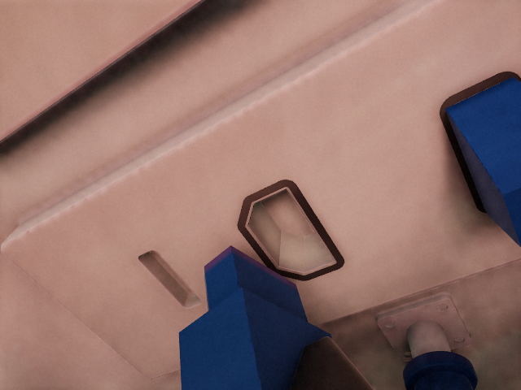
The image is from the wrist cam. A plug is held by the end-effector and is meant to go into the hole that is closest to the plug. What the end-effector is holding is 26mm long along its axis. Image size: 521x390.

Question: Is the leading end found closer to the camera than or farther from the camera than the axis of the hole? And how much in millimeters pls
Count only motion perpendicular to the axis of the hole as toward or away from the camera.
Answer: 1.5 mm farther

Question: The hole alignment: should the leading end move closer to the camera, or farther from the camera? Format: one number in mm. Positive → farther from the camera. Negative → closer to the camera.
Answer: -1.5

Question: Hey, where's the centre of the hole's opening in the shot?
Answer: (287, 237)

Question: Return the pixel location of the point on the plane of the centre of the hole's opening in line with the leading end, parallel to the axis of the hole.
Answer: (254, 240)

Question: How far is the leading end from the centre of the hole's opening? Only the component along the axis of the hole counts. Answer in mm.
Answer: 10.2 mm

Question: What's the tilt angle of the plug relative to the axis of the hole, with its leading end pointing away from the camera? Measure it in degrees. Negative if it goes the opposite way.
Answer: -7

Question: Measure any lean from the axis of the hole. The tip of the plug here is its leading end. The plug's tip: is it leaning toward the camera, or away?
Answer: toward

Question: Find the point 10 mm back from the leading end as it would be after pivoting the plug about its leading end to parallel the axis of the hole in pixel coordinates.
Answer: (240, 327)

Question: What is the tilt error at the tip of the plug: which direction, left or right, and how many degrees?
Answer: Left, 16°

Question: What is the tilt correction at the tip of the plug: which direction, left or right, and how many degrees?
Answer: Right, 16°

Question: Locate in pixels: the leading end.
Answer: (248, 279)

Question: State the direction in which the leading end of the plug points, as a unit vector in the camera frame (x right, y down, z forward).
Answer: [-0.19, -0.63, 0.75]
